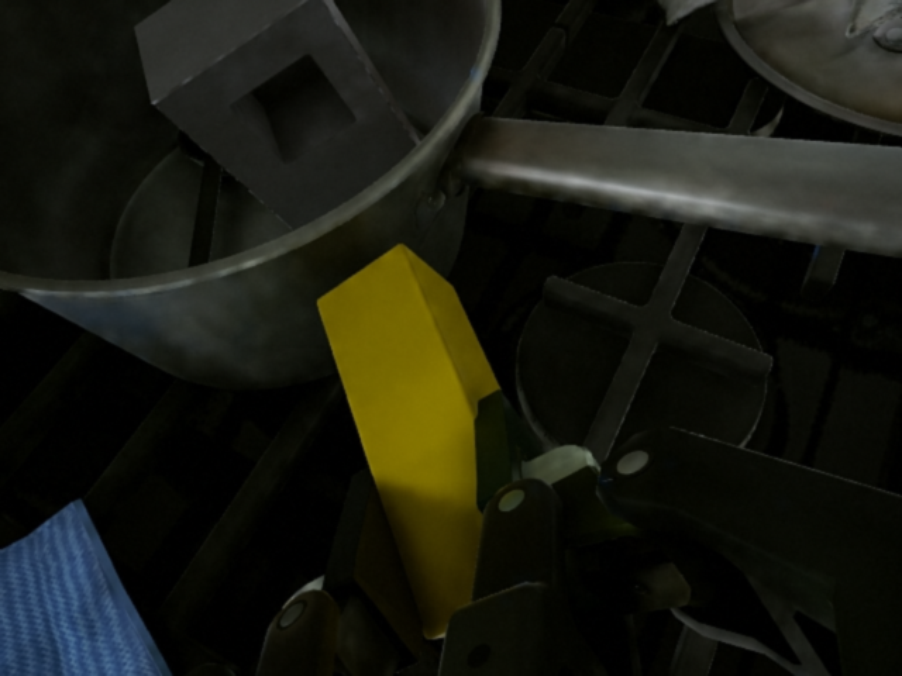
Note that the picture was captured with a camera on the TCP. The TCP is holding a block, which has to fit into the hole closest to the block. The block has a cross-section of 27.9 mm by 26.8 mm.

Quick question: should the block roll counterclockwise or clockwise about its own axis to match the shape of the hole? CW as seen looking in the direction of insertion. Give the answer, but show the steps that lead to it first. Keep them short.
Across its leading end, its midline runs from (346, 319) to (429, 264)
Matched to the hole, that would run from (343, 316) to (431, 266)
So it's rolled about 6° counterclockwise
Final answer: Clockwise

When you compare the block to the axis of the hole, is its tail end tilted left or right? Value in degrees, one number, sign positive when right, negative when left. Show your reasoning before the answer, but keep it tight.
Leading end at (387, 292)
50 mm back along its center line: (455, 464)
If it were straight, that would be at (458, 463)
The difference has a component of 3.1 px left
At about 4.51 px/mm, that's 3.1 / 4.51 = 0.7 mm
Its tail end leans asin(0.7 / 50) = 1° that way, so its leading end points right
Final answer: -1

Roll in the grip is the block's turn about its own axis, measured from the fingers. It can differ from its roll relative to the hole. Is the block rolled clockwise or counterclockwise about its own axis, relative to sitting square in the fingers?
Counterclockwise

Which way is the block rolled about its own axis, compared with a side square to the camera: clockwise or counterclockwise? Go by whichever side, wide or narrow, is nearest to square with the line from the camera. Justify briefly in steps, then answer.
Across its leading end, its midline runs from (346, 319) to (429, 264)
Square to the camera, that would run from (338, 310) to (435, 273)
So it's rolled about 21° counterclockwise
Final answer: Counterclockwise

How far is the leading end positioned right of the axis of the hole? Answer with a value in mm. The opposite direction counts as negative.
4.8

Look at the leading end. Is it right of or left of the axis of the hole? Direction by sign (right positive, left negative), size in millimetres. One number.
4.8
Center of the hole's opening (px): (296, 113)
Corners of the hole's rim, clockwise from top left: (227, 106), (308, 52), (357, 120), (285, 165)
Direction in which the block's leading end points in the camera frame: [-0.35, -0.80, 0.49]
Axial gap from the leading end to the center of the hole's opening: 77.5 mm
